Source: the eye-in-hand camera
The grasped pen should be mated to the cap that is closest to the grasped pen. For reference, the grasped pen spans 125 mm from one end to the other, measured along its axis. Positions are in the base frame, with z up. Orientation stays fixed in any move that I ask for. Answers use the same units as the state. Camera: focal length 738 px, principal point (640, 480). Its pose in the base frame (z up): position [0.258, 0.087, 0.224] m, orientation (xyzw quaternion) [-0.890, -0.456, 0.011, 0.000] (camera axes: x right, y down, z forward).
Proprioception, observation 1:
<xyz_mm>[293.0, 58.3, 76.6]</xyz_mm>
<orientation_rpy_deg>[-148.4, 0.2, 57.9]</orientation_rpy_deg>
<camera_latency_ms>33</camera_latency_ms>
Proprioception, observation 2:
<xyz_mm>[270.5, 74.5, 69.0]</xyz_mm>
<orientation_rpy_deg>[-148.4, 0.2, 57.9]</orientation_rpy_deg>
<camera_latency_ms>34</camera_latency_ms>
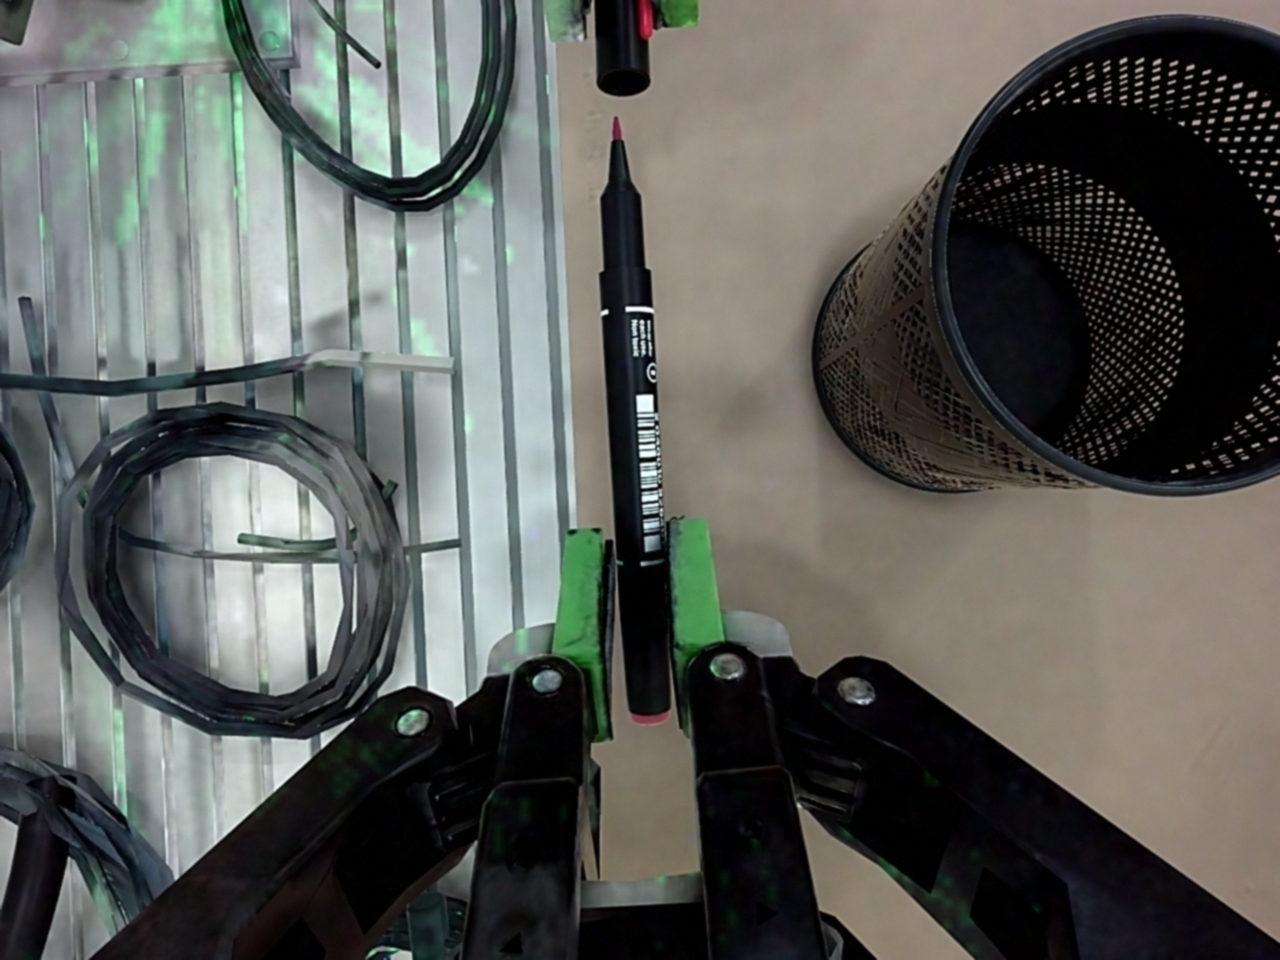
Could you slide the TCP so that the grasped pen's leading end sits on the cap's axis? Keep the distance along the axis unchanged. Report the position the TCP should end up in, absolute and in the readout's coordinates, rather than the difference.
[271.5, 76.0, 70.8]
